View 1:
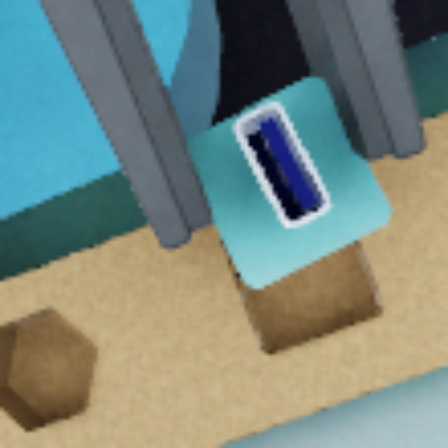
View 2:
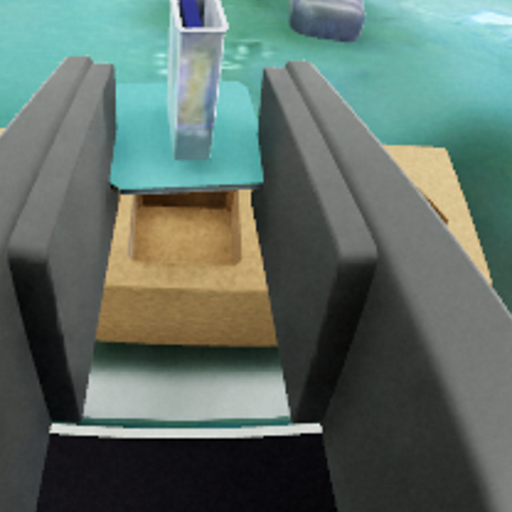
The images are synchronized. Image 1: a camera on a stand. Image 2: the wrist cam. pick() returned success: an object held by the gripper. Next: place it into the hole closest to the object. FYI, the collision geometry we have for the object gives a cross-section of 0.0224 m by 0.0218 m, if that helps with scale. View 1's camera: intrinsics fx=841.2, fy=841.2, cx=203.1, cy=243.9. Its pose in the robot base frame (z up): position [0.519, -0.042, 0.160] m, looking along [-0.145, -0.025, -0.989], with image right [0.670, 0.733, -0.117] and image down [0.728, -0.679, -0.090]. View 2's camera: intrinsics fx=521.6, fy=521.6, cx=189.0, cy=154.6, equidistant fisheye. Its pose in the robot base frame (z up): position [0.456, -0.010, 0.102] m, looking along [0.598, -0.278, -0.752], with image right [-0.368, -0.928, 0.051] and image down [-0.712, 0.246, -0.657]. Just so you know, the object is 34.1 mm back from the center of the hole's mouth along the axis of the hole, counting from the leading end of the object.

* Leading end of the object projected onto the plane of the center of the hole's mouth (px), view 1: [288, 214]
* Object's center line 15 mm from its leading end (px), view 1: [284, 172]
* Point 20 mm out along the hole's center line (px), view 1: [301, 264]
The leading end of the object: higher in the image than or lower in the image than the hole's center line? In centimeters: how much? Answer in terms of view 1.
1.02 cm higher
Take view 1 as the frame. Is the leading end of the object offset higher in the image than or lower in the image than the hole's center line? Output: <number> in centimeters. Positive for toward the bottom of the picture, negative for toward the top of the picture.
-1.02
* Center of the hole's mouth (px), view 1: [301, 272]
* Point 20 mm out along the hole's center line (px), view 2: [190, 152]
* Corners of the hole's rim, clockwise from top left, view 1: [216, 232], [338, 186], [388, 312], [263, 358]
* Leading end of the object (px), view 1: [284, 183]
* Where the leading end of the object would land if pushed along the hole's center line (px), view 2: [177, 256]
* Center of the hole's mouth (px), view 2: [185, 215]
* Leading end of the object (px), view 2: [184, 140]
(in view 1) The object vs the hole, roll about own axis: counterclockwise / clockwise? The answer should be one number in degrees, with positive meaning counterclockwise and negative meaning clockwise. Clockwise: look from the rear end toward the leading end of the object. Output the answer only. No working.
7
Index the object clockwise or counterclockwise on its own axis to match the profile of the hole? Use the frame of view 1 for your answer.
Clockwise
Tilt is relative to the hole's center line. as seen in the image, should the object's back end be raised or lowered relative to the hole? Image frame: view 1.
it should be raised.
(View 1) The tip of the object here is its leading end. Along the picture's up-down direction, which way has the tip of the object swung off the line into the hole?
Upward
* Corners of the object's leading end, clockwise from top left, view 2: [111, 96], [242, 92], [272, 194], [111, 202]
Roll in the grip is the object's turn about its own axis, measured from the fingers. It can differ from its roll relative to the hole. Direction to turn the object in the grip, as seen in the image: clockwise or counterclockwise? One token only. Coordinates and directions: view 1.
clockwise
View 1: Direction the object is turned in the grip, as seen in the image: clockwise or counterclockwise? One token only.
counterclockwise
